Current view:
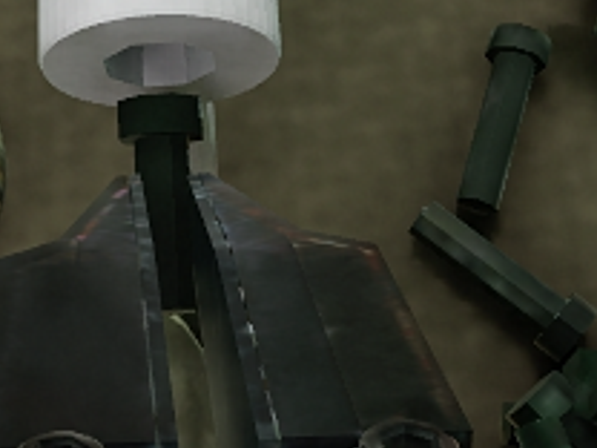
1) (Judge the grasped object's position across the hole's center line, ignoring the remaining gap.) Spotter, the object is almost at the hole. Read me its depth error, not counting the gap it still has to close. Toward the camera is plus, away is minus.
-2.6 mm

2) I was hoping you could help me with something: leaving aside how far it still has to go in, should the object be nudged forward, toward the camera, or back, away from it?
forward

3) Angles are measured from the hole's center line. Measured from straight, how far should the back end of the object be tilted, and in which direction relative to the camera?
10°, toward the camera
